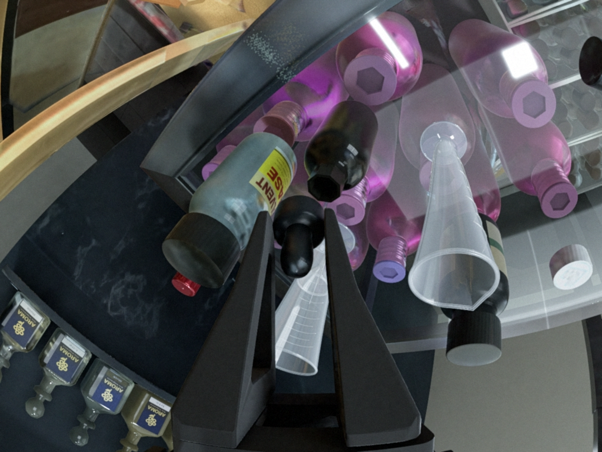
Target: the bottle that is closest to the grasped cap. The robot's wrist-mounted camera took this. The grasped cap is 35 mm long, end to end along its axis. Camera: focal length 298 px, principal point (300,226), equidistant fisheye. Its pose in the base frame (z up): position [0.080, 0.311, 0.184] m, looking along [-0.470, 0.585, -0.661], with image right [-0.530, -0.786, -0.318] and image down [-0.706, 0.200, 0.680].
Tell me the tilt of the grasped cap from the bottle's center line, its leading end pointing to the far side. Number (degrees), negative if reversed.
+15

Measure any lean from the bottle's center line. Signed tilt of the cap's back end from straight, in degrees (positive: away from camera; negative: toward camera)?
-15°

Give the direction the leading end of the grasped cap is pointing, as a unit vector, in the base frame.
[0.00, 0.33, -0.94]

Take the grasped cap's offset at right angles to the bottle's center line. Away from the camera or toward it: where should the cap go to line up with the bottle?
Toward it

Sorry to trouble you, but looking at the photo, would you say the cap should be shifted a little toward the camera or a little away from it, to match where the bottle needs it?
toward

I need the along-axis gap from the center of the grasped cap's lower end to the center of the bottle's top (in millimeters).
20 mm

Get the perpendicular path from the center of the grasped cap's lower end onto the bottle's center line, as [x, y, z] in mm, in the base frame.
[-1.7, -5.1, 0.0]

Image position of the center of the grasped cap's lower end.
(299,216)

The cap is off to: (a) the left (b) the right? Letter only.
a

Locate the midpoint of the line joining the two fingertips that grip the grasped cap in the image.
(297,214)

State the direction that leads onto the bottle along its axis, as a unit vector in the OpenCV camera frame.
[0.32, -0.68, 0.66]

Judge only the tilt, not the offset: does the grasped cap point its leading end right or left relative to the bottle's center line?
left

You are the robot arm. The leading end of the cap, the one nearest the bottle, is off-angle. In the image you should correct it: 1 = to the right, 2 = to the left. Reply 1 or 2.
1

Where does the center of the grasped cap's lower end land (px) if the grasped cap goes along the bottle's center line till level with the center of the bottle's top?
(313,188)

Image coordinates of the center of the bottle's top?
(323,188)

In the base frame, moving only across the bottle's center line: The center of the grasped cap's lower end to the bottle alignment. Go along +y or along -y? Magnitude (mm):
-y, 5 mm

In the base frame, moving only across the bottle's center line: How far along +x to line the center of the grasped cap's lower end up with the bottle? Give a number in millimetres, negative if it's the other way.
-2
